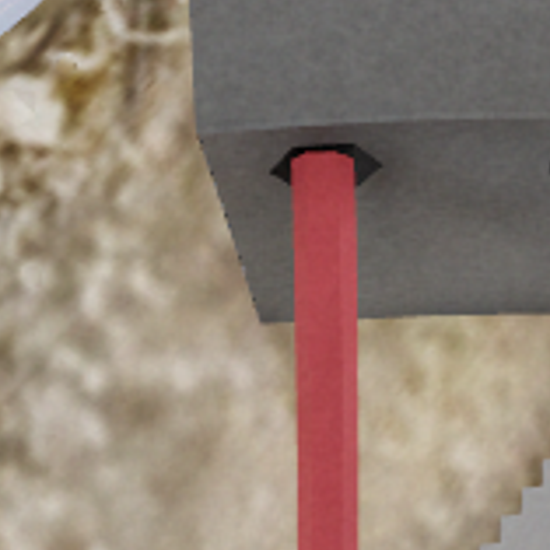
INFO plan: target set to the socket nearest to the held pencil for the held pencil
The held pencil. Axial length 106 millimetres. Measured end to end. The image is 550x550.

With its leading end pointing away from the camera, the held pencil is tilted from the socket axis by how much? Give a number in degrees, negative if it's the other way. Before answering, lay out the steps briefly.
If it were straight, the held pencil would be seen about 64° from end-on
It's seen about 74° from end-on
Its tail end leans 74 - 64 = 10° away from the camera, so its leading end points towards the camera
=> -10
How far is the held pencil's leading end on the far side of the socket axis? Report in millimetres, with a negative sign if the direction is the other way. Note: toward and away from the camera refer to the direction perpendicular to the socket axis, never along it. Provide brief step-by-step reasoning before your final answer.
Leading end at (322, 159), socket at (326, 168)
Gap along the axis ≈ 0.6 mm
Pushed straight in, it lands at (322, 154)
Its miss has a component of 14.2 px towards the camera
Scale that way ≈ 4.34 px/mm
Offset = 14.2 / 4.34 = 3.3 mm
=> -3.3
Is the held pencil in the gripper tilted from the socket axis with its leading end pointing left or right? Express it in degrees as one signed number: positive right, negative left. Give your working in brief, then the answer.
Leading end at (322, 159)
30 mm back along its center line: (327, 462)
If it were straight, that would be at (343, 455)
The difference has a component of 16.4 px left
At about 10.67 px/mm, that's 16.4 / 10.67 = 1.5 mm
Its tail end leans asin(1.5 / 30) = 3° that way, so its leading end points right
=> 3
